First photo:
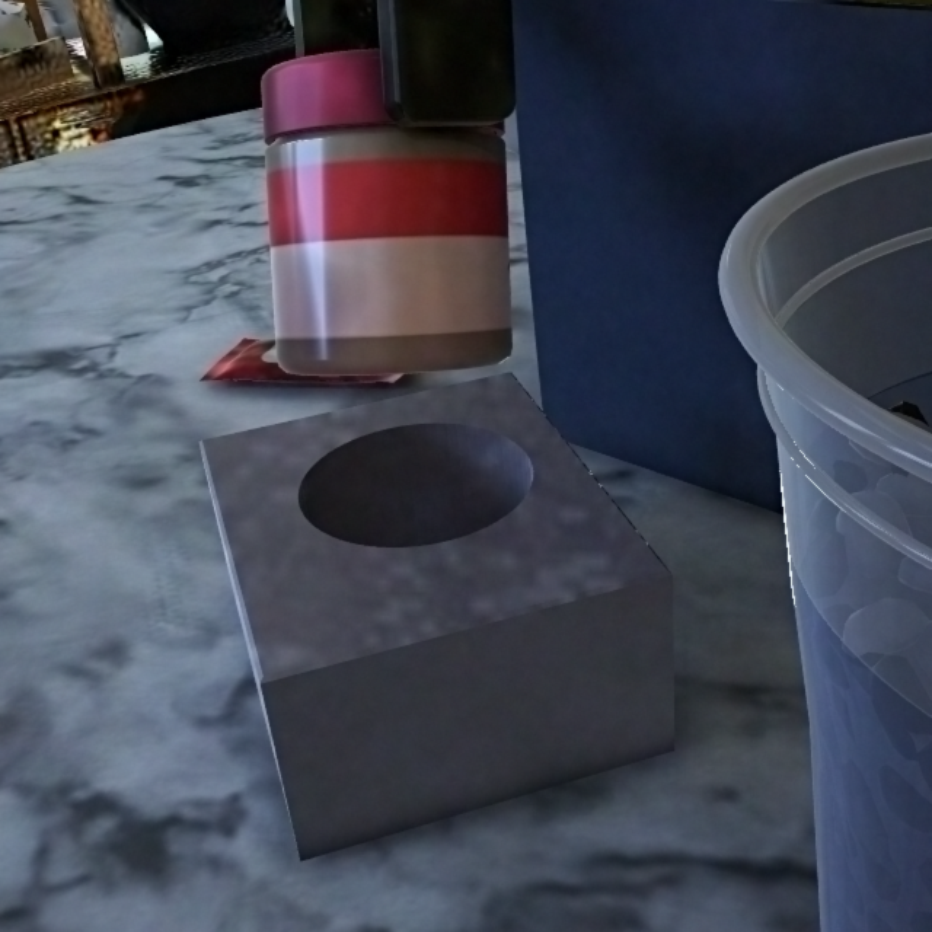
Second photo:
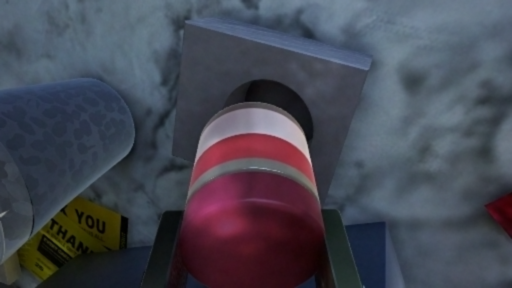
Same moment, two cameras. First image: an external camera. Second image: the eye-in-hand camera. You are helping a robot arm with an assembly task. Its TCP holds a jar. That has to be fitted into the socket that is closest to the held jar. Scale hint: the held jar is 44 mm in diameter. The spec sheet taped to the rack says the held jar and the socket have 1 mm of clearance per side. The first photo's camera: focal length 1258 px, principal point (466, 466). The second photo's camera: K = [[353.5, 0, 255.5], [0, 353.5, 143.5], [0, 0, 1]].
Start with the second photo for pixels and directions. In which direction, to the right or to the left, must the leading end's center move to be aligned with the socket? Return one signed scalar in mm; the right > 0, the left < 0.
-2.2
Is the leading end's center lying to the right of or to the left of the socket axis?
Right
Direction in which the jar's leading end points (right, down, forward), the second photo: [-0.01, -0.58, 0.82]
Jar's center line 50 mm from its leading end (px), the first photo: (381, 93)
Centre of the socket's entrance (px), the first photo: (415, 480)
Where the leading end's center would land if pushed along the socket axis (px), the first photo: (410, 476)
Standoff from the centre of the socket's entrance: 23.6 mm
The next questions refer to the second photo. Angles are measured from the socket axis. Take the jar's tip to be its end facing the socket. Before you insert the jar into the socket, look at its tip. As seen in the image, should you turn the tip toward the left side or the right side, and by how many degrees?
The right side, 19 degrees
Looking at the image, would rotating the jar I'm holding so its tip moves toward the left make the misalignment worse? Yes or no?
Yes
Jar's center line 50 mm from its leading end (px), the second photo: (252, 244)
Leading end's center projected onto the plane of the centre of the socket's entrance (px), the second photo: (269, 128)
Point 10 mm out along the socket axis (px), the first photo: (409, 436)
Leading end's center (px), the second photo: (252, 146)
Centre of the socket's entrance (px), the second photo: (265, 127)
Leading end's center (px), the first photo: (395, 368)
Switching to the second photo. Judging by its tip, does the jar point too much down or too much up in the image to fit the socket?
up
